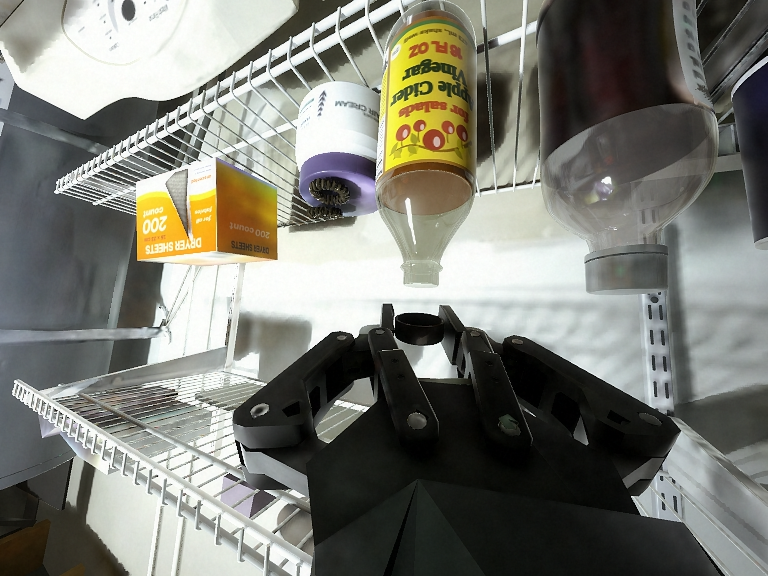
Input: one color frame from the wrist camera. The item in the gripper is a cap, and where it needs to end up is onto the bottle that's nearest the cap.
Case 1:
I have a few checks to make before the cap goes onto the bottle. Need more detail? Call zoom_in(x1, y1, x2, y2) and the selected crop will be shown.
zoom_in(350, 240, 460, 350)
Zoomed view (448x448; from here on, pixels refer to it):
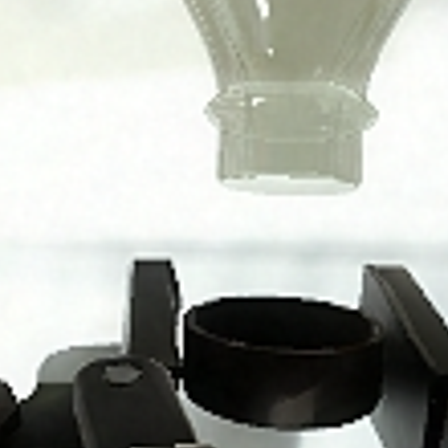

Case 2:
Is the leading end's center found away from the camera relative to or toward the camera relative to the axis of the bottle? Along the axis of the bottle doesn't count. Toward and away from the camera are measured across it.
toward

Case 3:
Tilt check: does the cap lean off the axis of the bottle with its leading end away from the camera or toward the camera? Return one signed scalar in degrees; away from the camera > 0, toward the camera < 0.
-17

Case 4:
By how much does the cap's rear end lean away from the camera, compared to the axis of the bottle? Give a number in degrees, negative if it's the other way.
17
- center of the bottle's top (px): (287, 187)
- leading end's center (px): (283, 320)
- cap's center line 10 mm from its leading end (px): (279, 384)
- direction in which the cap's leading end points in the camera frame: [0.03, -0.99, -0.16]
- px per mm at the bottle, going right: 6.0
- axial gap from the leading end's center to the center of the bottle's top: 22.4 mm
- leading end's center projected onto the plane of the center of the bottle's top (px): (289, 172)
